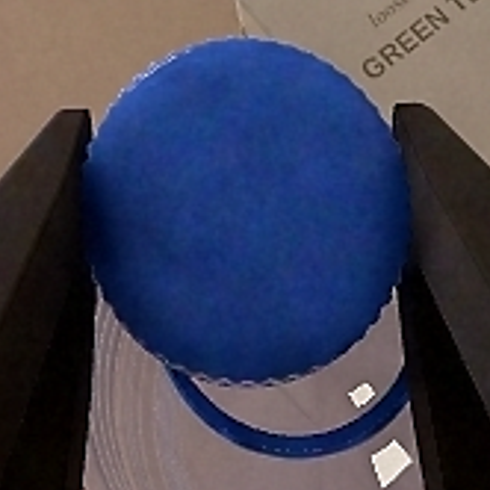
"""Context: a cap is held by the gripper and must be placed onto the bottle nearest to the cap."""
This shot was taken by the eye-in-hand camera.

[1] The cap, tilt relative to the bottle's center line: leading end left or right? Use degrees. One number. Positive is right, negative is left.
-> -5

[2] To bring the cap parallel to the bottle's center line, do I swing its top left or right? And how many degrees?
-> left, 5 degrees

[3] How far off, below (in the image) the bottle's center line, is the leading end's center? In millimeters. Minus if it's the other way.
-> -5

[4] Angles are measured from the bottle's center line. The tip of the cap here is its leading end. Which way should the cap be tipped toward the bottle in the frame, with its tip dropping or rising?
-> dropping

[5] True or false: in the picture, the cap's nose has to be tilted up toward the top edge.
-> False

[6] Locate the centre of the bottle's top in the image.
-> (285, 279)

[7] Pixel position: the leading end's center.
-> (242, 214)

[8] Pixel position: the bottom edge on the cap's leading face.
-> (248, 387)

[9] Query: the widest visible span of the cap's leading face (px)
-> 329 px

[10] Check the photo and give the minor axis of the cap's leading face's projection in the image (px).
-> 312 px

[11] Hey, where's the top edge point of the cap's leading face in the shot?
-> (237, 59)

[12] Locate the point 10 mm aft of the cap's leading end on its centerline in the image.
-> (244, 202)

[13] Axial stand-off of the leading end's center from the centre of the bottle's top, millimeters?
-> Can't tell exactly from nearly end-on: about 1 to 14 mm. A look from the side would help.

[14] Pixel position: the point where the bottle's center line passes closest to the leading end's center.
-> (282, 264)

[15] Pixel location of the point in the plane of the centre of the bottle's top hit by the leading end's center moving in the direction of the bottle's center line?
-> (248, 231)

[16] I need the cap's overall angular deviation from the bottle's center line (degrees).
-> 9 degrees
